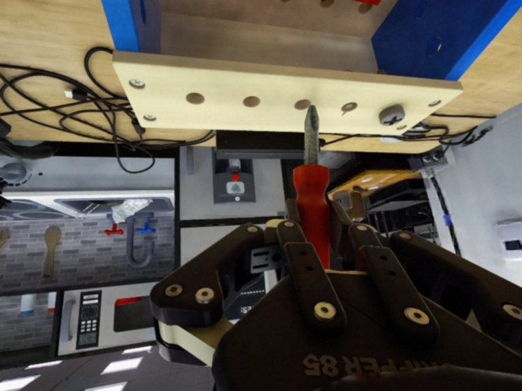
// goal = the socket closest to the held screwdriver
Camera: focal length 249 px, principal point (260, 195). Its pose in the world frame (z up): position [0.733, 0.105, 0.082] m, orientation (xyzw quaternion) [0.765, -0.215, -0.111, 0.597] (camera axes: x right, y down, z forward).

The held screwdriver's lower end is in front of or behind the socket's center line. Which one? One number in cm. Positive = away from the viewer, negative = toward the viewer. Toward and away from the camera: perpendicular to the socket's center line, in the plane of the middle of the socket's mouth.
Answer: -0.16
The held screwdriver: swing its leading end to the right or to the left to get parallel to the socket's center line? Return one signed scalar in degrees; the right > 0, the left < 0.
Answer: -9
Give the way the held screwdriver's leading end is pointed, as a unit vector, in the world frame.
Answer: [0.14, -0.06, -0.99]
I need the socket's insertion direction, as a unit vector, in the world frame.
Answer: [0.00, 0.00, -1.00]
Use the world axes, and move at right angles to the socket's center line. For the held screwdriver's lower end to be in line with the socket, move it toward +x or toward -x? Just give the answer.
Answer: -x
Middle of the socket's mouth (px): (302, 104)
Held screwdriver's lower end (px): (312, 106)
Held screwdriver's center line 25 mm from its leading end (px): (311, 136)
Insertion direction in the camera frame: [-0.09, -0.96, 0.26]
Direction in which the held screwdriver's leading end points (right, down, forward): [0.07, -0.97, 0.25]
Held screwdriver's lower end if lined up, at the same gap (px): (303, 109)
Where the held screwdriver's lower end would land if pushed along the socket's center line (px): (311, 101)
